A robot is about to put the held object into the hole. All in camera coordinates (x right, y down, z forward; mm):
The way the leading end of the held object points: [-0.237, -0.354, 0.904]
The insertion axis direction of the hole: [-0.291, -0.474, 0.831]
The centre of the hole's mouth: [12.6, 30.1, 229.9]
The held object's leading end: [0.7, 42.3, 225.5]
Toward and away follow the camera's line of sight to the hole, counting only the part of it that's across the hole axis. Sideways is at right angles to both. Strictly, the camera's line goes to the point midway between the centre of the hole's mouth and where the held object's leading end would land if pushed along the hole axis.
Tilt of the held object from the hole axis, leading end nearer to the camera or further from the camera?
Further
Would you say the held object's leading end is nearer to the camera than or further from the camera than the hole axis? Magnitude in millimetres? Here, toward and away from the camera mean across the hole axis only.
2 mm further
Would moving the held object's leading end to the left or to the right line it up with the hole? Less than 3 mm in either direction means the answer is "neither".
Right
